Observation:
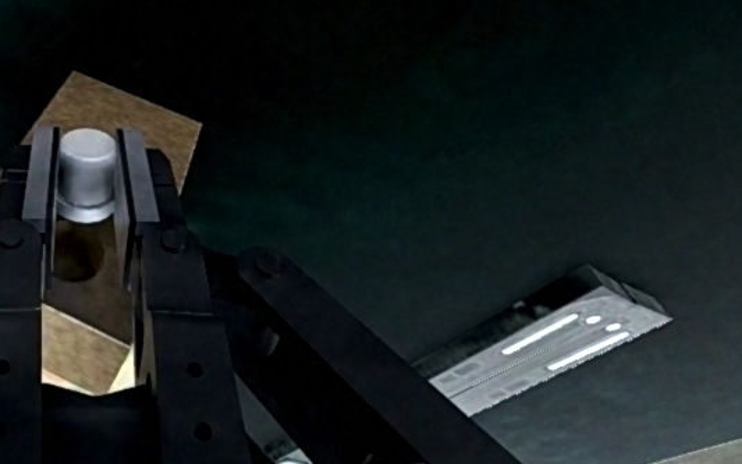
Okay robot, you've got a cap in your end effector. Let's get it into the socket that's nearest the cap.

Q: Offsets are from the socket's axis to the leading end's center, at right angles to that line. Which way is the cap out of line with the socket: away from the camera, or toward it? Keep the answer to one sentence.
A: It is out of line away from the camera.
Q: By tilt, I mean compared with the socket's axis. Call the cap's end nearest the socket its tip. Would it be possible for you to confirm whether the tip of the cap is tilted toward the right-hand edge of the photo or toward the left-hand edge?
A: It is tilted toward the right-hand edge.
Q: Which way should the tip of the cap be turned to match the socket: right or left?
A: Left
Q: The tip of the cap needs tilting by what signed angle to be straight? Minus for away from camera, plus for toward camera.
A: -8°
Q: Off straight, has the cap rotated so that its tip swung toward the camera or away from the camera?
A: Toward the camera
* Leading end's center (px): (83,200)
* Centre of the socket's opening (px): (70,249)
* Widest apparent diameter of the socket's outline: 72 px
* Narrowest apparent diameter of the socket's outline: 60 px
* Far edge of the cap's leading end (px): (91,180)
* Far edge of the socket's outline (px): (79,222)
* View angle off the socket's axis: 37 degrees
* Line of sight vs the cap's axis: 51 degrees
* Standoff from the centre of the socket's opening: 12 mm
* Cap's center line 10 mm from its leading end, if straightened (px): (91,176)
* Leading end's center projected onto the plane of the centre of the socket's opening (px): (74,227)
